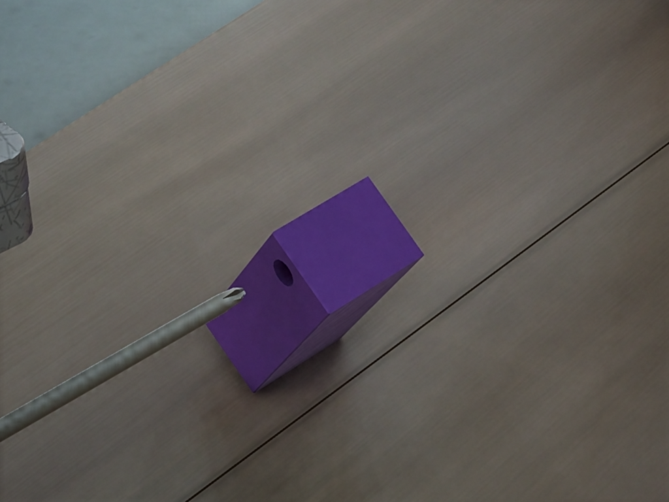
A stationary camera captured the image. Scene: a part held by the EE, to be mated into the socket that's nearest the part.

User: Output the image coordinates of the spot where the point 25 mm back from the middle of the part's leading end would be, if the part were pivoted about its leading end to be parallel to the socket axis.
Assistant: (169, 335)
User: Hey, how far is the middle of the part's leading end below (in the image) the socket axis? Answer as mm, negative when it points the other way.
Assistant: -1.4
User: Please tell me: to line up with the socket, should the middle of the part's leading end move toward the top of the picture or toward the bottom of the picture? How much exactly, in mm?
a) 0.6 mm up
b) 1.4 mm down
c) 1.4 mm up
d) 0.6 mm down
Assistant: b
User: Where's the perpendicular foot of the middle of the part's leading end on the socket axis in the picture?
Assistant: (245, 295)
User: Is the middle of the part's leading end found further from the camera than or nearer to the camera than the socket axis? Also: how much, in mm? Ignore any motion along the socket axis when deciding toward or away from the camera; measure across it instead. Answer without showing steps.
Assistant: nearer, 0.9 mm
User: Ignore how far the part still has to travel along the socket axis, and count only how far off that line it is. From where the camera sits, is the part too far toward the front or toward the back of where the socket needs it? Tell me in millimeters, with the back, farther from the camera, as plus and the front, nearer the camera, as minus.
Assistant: -0.9 mm
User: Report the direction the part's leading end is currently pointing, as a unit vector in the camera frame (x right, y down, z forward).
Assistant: [0.76, -0.44, 0.48]
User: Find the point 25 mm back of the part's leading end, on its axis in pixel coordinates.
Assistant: (168, 333)
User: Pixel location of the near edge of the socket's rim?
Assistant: (289, 269)
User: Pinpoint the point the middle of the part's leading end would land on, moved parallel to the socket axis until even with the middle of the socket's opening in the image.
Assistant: (281, 267)
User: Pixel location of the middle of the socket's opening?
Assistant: (283, 273)
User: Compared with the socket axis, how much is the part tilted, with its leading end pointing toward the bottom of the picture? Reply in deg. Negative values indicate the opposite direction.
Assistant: 1
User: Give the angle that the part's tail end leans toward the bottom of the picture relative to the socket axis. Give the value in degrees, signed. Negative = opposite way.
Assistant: -1
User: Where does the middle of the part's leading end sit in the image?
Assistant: (243, 290)
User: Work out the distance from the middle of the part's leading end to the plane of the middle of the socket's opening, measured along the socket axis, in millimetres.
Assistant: 13.2 mm
